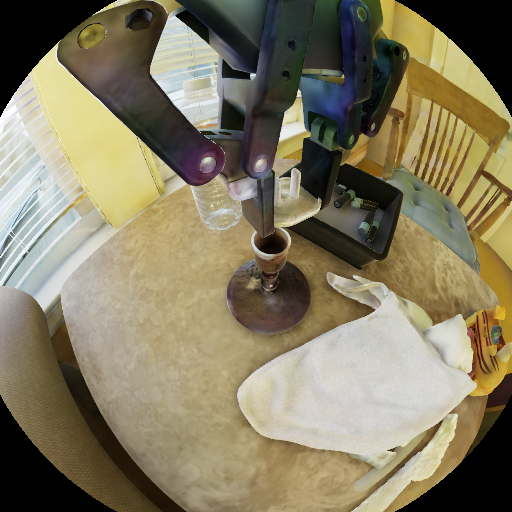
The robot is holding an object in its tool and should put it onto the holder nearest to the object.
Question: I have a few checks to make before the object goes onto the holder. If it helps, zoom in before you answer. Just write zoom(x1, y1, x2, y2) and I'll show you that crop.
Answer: zoom(190, 160, 350, 320)
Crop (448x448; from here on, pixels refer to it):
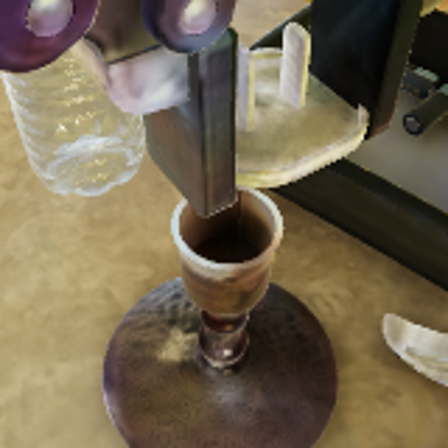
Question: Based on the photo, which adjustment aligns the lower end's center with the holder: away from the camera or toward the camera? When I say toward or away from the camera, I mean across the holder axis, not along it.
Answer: Away
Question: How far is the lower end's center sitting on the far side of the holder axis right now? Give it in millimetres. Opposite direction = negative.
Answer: -6
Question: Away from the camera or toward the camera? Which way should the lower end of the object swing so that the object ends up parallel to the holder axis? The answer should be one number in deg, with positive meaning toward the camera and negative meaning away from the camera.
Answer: 1
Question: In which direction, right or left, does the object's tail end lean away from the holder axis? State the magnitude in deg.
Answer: Left, 1 deg
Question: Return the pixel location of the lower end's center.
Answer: (266, 116)
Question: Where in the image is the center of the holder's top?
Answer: (227, 223)
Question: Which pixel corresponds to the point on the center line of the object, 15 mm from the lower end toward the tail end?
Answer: (270, 54)
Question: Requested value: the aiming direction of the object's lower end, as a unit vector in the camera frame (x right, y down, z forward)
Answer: [0.05, 0.56, 0.83]
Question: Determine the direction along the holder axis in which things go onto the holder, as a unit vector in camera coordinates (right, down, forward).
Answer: [0.03, 0.57, 0.82]
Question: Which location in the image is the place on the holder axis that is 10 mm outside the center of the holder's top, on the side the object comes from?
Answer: (228, 198)
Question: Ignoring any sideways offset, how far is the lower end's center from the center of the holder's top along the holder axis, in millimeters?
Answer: 42 mm
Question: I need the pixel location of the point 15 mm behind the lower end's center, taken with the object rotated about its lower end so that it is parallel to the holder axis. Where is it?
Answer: (271, 53)
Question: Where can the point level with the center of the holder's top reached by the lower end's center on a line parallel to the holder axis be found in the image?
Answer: (253, 245)
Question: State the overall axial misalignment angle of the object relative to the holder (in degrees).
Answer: 1 deg
